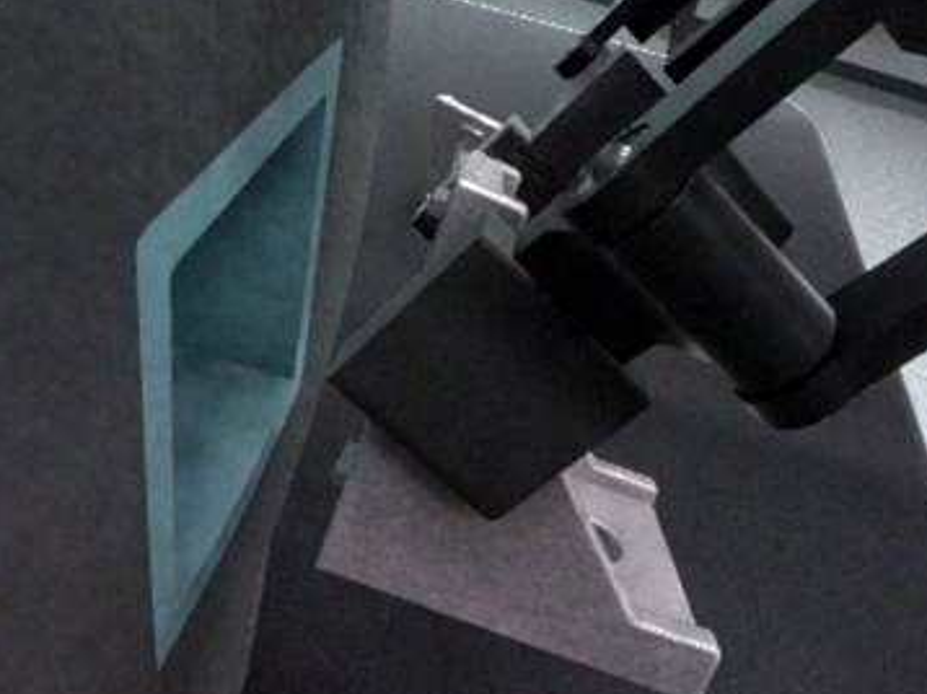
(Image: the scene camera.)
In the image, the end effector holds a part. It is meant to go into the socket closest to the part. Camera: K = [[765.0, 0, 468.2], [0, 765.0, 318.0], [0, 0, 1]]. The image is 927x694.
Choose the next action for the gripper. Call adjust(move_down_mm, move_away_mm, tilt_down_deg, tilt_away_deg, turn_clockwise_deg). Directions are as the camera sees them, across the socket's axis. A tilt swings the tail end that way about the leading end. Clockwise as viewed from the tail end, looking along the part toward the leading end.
adjust(4.8, -5.9, -5, -3, -20)

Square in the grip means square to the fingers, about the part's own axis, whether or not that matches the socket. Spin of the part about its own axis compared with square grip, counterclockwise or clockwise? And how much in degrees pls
Clockwise, 9°

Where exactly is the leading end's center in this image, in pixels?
(382,336)

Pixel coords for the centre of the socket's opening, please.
(253,350)

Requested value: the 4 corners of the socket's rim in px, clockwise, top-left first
(327,89), (293,389), (174,625), (169,269)

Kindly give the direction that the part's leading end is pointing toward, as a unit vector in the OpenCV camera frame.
[-0.94, -0.35, -0.05]

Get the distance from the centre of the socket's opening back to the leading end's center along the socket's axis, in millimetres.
11.6 mm

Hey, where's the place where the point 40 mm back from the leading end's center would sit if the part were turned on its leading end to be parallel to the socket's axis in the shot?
(736,430)

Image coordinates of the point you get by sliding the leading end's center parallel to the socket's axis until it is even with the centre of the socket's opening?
(278,309)

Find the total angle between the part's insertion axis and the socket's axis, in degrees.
6°
